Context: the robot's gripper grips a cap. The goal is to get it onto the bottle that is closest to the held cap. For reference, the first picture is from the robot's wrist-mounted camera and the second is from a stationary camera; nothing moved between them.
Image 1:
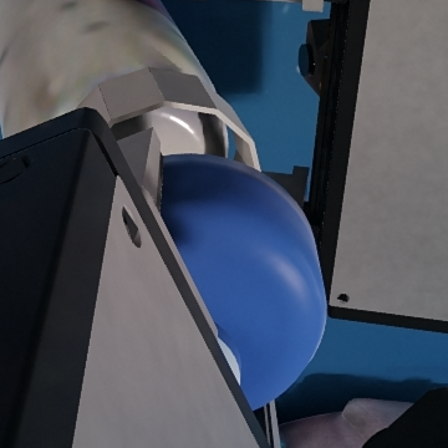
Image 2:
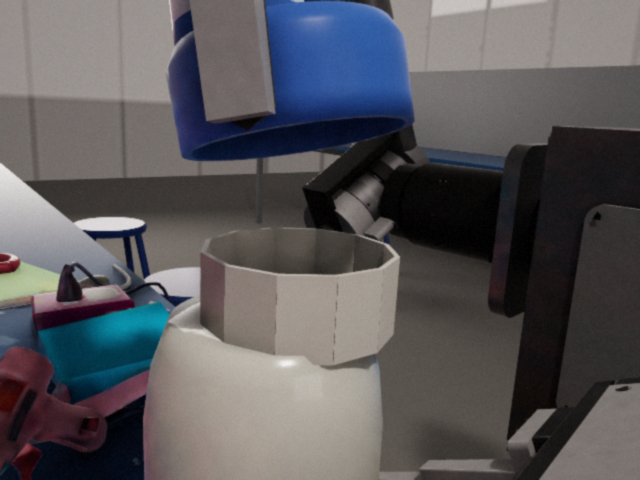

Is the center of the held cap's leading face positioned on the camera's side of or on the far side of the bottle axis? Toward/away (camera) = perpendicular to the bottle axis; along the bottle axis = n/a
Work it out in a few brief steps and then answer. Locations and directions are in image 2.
Image 2: leading end at x=298, y=141, bottle at x=300, y=247
Image 1: leading end at x=191, y=265, bottle at x=165, y=196
Let g be the gap along the axis, d the offset away from image 2's camera, and s the offset to the right in image 2
s ≈ -1.5 mm
In image 2 it looks 27.6 mm out along the axis: 0.97 g + 0.24 d = 27.6
In image 1 it looks 17.5 mm out along the axis: 0.54 g - 0.78 d - 0.31 s = 17.5
Solving: g = 28.9 mm, d = -1.8 mm
=> Camera's side

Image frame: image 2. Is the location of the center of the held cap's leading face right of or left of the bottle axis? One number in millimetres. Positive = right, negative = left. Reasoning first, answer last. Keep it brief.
Leading end at x=298, y=141, bottle at x=300, y=247
Gap along the axis ≈ 29.0 mm
Pushed straight on, it lands at x=294, y=249
Its miss has a component of 5.4 px left
Scale that way ≈ 3.67 px/mm
Offset = 5.4 / 3.67 = 1.5 mm
=> -1.5

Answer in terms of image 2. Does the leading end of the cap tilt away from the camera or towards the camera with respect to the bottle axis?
Towards
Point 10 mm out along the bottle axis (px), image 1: x=173, y=216
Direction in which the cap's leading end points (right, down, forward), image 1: [0.03, -0.57, 0.82]
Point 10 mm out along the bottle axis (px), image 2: x=301, y=211
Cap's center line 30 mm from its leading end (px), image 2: x=280, y=24
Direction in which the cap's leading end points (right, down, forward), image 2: [0.15, 0.99, 0.05]
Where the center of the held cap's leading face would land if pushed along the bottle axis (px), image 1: x=166, y=204

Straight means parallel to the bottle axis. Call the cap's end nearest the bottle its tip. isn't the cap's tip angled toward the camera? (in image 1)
no

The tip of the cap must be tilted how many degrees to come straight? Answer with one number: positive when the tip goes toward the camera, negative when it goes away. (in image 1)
+6°
